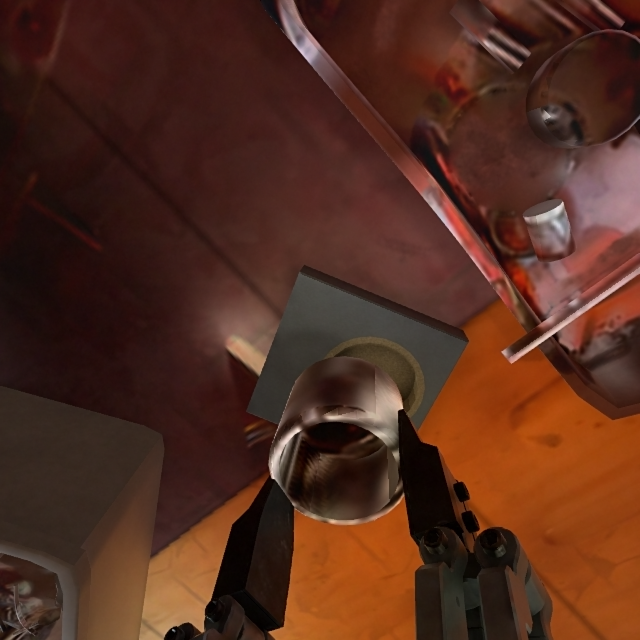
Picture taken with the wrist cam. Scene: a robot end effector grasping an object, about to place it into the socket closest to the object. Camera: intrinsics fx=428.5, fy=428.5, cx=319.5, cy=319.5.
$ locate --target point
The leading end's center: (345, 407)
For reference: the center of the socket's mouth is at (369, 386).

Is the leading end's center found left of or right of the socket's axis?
Left
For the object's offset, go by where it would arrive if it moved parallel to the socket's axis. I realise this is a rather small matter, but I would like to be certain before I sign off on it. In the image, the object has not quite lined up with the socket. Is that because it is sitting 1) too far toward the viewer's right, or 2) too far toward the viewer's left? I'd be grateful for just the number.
2
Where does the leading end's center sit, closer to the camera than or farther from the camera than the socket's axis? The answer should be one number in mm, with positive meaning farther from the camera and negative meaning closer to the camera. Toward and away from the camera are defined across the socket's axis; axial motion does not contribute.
-11.9
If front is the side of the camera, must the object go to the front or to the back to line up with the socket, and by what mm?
To the back, 11.9 mm.
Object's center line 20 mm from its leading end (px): (342, 432)
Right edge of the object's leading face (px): (402, 412)
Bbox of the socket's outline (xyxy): [321, 342, 417, 427]
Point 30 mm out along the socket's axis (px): (369, 415)
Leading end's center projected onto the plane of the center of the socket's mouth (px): (349, 366)
